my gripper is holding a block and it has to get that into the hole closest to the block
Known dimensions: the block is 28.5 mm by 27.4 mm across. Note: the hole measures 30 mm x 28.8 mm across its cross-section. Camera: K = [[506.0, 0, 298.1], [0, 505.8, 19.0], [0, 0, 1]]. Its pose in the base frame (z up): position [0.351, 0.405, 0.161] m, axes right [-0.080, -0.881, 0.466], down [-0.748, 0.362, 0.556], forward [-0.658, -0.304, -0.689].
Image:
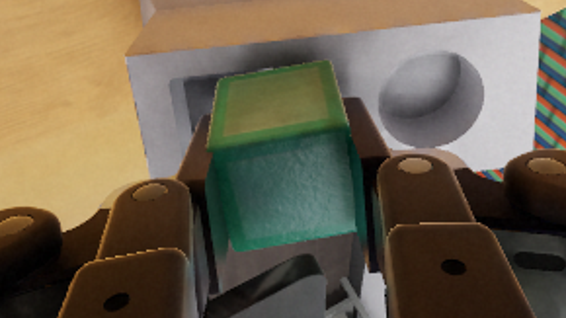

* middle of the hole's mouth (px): (234, 123)
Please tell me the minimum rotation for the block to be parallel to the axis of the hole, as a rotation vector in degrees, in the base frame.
[1, 4, -2]
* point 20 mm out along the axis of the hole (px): (229, 166)
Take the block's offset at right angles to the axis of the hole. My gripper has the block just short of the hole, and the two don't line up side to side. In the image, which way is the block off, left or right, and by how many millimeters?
Right, 12.5 mm
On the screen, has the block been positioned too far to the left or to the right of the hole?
It has been positioned too far to the right.
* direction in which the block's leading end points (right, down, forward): [-0.07, -0.37, 0.93]
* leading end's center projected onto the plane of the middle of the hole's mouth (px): (282, 108)
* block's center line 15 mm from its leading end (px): (285, 150)
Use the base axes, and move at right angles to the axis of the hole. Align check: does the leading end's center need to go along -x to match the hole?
yes
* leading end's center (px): (282, 114)
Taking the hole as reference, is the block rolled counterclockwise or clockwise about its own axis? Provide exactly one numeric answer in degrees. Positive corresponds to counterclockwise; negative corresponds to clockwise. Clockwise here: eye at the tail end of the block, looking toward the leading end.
4.4
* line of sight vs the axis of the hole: 28.8°
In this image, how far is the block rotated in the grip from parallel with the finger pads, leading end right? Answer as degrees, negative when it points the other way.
-0.3
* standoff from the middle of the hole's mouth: 3.3 mm
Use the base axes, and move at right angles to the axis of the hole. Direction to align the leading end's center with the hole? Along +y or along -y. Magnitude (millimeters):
12.4 mm +y
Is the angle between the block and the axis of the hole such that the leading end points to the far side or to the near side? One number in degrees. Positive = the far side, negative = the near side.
-4.8
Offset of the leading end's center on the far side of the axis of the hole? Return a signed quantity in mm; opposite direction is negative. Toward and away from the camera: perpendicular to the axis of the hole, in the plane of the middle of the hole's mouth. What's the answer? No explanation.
-4.4
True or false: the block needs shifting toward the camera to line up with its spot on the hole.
False
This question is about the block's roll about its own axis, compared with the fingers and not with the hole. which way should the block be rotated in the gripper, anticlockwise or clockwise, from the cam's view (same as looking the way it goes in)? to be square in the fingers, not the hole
clockwise
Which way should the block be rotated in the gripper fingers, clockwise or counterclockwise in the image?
Clockwise
